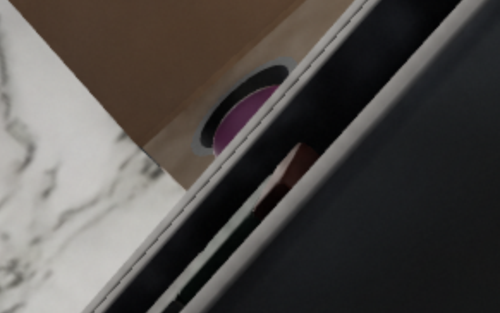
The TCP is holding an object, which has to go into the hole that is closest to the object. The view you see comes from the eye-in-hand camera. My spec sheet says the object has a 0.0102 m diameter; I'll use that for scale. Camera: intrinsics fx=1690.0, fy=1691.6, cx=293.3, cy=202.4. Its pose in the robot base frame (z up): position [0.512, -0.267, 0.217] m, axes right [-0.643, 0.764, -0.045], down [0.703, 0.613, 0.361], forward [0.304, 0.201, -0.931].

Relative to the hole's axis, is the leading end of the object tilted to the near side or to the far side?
far side
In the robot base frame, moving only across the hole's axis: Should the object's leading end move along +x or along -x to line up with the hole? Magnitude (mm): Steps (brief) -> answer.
Move right ≈ 0.4 mm, along [-0.95, 0.14, -0.26]
Move to the far side ≈ 4.8 mm, along [0.30, 0.46, -0.84]
x: 0.4 × -0.95 + 4.8 × 0.3 = 1.1 mm
Answer: 1.1 mm +x
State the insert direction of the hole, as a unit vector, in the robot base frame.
[0.00, -0.88, -0.48]
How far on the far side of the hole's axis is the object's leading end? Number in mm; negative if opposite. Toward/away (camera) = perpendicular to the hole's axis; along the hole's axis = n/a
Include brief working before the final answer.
Leading end at [251, 119], hole at [244, 106]
Gap along the axis ≈ 3.2 mm
Pushed straight in, it lands at [231, 97]
Its miss has a component of 16.4 px to the near side
Scale that way ≈ 3.38 px/mm
Offset = 16.4 / 3.38 = 4.9 mm
Answer: -4.9
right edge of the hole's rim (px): [287, 67]
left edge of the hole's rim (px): [202, 146]
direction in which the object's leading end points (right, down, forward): [-0.57, -0.68, 0.46]
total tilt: 12°
